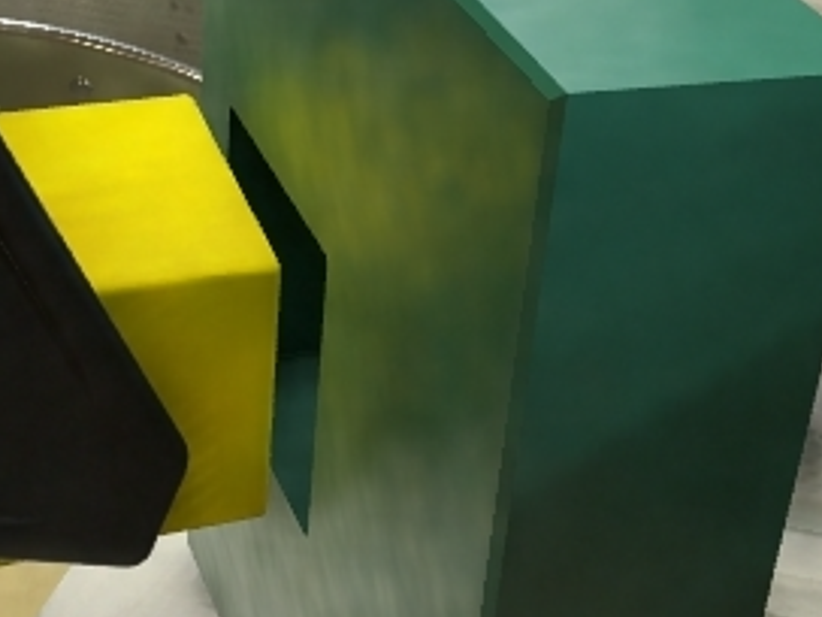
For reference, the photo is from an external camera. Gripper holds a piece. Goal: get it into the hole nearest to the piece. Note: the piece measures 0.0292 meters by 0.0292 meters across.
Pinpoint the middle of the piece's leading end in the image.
[229, 302]
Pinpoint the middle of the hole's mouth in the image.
[267, 317]
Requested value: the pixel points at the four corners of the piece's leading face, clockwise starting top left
[191, 91], [283, 265], [268, 518], [186, 333]
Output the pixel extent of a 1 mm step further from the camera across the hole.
2.9
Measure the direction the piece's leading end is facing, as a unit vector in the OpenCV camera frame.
[0.91, -0.14, 0.40]
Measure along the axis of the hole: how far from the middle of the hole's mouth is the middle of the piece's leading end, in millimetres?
2.6 mm
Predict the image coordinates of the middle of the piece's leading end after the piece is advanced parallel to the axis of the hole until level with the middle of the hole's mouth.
[256, 299]
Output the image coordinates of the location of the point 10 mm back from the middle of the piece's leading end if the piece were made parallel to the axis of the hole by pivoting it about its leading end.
[124, 314]
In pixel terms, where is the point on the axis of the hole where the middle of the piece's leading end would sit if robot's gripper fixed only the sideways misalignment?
[240, 320]
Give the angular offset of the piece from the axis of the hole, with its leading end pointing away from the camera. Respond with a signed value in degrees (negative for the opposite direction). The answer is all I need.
-1
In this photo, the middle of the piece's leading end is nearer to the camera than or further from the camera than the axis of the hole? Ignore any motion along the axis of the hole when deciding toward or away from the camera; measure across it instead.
further
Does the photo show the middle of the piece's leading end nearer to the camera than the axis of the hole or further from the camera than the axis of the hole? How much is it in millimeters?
3.2 mm further
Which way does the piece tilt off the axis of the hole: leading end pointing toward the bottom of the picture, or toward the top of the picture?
up
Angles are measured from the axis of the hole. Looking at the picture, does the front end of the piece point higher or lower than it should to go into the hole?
higher
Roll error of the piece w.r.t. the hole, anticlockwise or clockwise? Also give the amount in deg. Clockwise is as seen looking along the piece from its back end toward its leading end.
5° clockwise
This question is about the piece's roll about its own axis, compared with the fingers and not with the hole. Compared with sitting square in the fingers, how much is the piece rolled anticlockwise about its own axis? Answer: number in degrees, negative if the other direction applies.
-10
